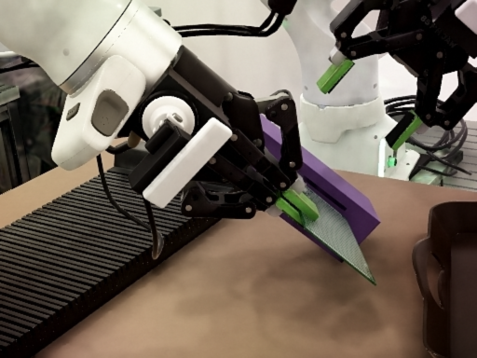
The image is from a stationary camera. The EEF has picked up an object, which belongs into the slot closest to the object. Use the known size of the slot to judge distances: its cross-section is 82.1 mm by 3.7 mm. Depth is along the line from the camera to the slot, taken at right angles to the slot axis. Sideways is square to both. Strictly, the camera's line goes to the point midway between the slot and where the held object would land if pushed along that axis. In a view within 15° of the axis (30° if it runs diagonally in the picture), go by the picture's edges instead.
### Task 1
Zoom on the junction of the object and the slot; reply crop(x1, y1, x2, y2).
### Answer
crop(250, 140, 410, 300)
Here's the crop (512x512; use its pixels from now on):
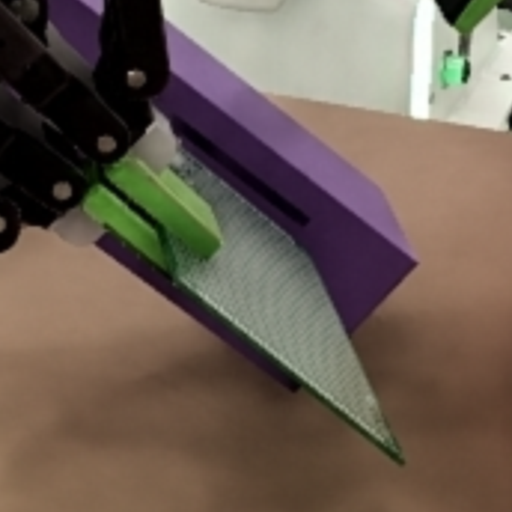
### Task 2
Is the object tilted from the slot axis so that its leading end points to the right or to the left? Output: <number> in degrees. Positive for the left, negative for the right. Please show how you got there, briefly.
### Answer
Leading end at (208, 172)
50 mm back along its center line: (240, 249)
If it were straight, that would be at (236, 246)
The difference has a component of 2.8 px to the right
At about 3.74 px/mm, that's 2.8 / 3.74 = 0.7 mm
Its rear end leans asin(0.7 / 50) = 1° that way, so its leading end points to the left
Answer: 1
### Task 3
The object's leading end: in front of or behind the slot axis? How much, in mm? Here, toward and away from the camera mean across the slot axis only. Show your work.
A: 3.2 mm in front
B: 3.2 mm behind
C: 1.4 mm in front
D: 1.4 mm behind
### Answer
Leading end at (208, 172), slot at (205, 144)
Gap along the axis ≈ 25.3 mm
Pushed straight in, it lands at (195, 137)
Its miss has a component of 9.8 px toward the viewer
Scale that way ≈ 3.11 px/mm
Offset = 9.8 / 3.11 = 3.2 mm
Answer: A
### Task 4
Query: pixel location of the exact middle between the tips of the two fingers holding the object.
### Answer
(203, 251)
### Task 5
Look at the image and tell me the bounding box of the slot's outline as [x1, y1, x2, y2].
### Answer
[95, 59, 311, 228]
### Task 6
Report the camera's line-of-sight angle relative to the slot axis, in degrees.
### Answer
25
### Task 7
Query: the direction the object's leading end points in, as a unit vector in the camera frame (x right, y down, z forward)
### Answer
[-0.09, -0.40, 0.91]
